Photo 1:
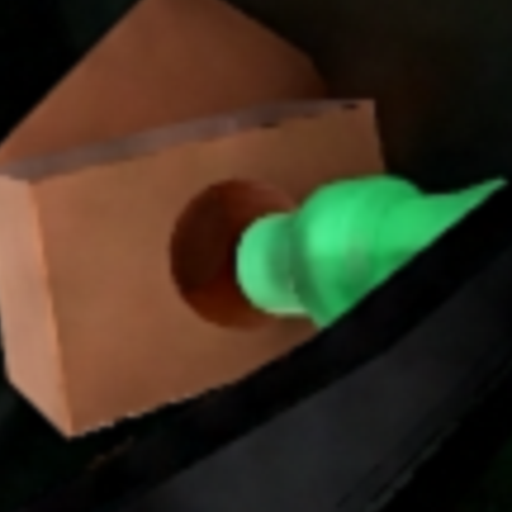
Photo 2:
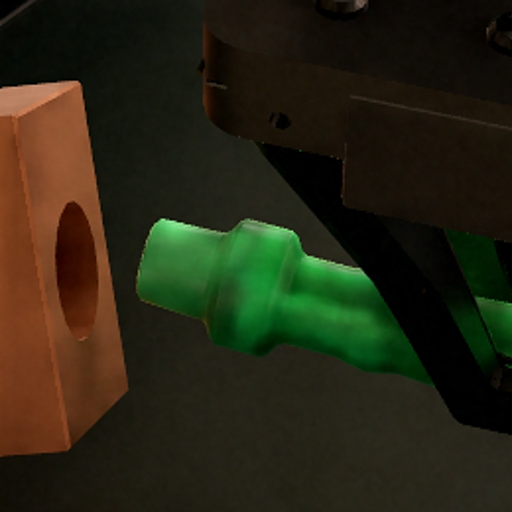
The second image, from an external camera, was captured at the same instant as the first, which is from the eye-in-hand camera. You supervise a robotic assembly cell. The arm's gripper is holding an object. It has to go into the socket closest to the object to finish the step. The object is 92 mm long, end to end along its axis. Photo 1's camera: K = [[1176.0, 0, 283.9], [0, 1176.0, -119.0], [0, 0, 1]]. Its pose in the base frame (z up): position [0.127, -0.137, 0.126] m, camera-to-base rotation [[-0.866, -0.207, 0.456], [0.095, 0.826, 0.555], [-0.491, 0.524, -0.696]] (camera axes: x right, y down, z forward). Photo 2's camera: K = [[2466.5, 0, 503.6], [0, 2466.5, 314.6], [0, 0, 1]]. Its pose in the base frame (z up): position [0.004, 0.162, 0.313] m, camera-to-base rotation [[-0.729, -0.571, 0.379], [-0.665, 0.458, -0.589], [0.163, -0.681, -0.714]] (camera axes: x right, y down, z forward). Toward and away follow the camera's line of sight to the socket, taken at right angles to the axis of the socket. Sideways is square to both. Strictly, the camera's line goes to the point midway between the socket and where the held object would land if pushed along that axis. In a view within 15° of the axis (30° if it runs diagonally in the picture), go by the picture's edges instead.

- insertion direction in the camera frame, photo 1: [-0.42, 0.17, 0.89]
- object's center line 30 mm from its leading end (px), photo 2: (344, 311)
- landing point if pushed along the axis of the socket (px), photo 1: (237, 254)
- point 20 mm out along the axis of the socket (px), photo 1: (311, 272)
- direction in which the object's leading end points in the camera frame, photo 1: [-0.70, 0.25, 0.67]
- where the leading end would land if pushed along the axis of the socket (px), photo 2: (76, 264)
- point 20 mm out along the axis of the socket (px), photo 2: (208, 259)
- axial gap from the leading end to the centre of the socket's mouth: 10.8 mm
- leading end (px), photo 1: (271, 264)
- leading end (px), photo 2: (147, 258)
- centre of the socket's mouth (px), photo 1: (244, 253)
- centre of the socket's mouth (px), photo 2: (77, 270)
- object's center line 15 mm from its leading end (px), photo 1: (363, 260)
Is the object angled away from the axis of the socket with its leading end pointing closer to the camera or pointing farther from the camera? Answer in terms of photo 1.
closer
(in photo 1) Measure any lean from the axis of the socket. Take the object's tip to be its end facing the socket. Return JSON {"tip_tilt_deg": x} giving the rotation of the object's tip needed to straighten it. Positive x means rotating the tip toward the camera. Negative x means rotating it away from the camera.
{"tip_tilt_deg": -17.2}
